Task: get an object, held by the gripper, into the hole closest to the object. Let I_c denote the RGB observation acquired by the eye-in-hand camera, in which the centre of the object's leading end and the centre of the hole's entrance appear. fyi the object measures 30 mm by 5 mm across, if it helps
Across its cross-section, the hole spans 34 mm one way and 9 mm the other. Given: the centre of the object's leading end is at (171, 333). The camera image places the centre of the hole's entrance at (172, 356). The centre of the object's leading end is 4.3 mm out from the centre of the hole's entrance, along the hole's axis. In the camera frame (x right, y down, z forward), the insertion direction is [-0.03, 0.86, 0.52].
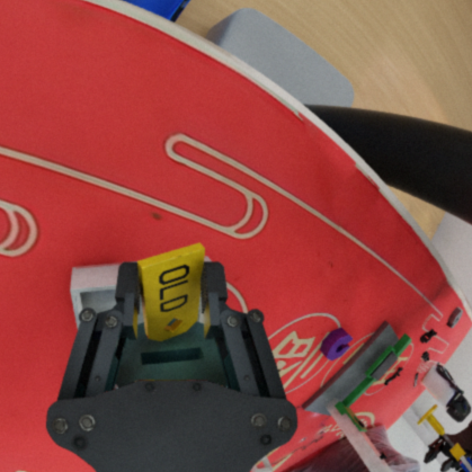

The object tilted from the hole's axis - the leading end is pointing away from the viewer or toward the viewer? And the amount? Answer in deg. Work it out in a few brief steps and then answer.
If it were straight, the object would be seen about 49° from end-on
It's seen about 34° from end-on
Its back end leans 49 - 34 = 15° toward the viewer, so its leading end points away from the viewer
So: away, 15°

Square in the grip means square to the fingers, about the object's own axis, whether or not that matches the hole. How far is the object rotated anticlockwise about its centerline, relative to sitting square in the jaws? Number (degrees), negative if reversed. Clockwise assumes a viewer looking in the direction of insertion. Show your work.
Across its leading end, its midline runs from (156, 339) to (186, 327)
Square in the fingers, that would run from (155, 333) to (188, 333)
So it's rolled about 25° anticlockwise
So: 25

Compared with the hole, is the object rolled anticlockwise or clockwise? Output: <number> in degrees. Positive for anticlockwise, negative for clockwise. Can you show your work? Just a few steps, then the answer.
Across its leading end, its midline runs from (156, 339) to (186, 327)
Matched to the hole, that would run from (155, 335) to (188, 331)
So it's rolled about 17° anticlockwise
So: 17

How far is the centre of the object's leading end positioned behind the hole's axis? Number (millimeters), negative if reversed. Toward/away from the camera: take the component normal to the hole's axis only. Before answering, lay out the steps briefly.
Leading end at (171, 333), hole at (172, 356)
Gap along the axis ≈ 4.3 mm
Pushed straight in, it lands at (171, 339)
Its miss has a component of 17.0 px away from the viewer
Scale that way ≈ 1.23 px/mm
Offset = 17.0 / 1.23 = 13.8 mm
So: 13.8

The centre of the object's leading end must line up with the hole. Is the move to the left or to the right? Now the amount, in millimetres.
right, 0.1 mm

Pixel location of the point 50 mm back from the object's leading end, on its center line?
(172, 269)

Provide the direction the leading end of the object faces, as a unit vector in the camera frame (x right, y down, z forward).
[-0.04, 0.70, 0.71]

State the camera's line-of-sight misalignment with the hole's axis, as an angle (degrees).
44°

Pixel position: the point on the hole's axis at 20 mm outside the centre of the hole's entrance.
(172, 328)
